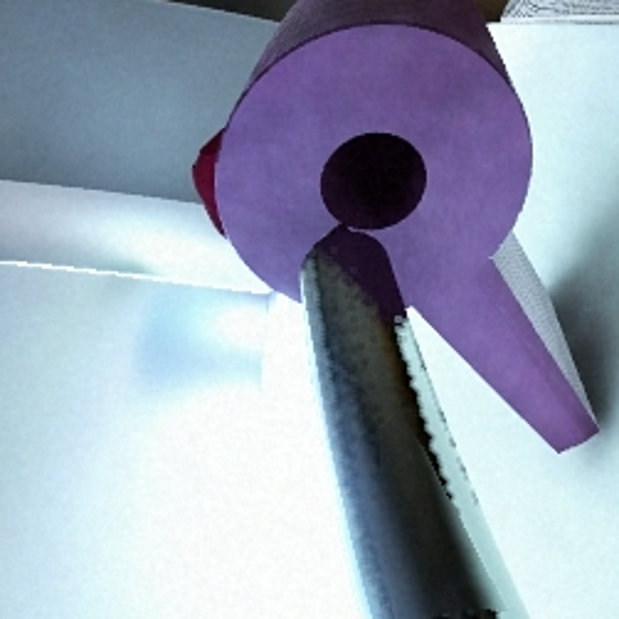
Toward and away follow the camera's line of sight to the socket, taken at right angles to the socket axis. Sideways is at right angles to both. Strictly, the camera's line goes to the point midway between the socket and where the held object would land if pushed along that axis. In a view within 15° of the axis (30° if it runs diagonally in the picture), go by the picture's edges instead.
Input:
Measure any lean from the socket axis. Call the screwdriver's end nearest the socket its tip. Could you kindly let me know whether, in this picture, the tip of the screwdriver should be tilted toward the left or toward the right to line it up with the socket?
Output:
The tip should be tilted toward the right.
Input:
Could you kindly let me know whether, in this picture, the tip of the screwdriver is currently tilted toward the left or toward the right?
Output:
The tip is tilted toward the left.
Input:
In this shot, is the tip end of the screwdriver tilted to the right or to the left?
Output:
It's tilted to the left.
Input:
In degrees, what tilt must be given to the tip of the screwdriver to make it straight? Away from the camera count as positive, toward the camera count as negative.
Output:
-6°
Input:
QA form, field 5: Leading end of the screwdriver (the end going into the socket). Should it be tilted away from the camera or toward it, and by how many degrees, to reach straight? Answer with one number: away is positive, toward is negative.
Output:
-6°
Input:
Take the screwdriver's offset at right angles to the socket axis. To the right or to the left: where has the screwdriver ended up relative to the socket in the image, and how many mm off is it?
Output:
To the left, 4.2 mm
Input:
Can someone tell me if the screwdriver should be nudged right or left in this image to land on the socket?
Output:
It should be nudged right.
